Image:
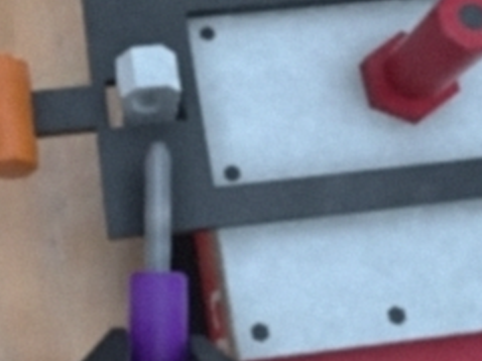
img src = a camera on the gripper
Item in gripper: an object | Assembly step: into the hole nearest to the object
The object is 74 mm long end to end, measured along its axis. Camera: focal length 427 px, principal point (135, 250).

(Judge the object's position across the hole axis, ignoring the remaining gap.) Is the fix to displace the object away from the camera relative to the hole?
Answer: Yes

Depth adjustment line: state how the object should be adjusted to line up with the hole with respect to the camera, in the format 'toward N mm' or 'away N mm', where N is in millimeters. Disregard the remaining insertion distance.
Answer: away 3.4 mm

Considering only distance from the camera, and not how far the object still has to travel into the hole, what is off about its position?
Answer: It is too close to the camera

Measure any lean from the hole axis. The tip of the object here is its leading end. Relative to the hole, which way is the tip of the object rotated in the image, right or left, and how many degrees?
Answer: Right, 8.1 degrees

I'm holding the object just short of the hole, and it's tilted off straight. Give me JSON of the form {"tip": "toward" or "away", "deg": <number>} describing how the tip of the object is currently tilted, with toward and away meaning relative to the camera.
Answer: {"tip": "toward", "deg": 3.1}

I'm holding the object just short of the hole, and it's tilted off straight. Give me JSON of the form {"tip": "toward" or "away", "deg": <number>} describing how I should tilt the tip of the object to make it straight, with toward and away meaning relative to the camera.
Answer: {"tip": "away", "deg": 3.1}

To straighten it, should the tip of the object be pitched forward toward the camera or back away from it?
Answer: The tip should be pitched back away from the camera.
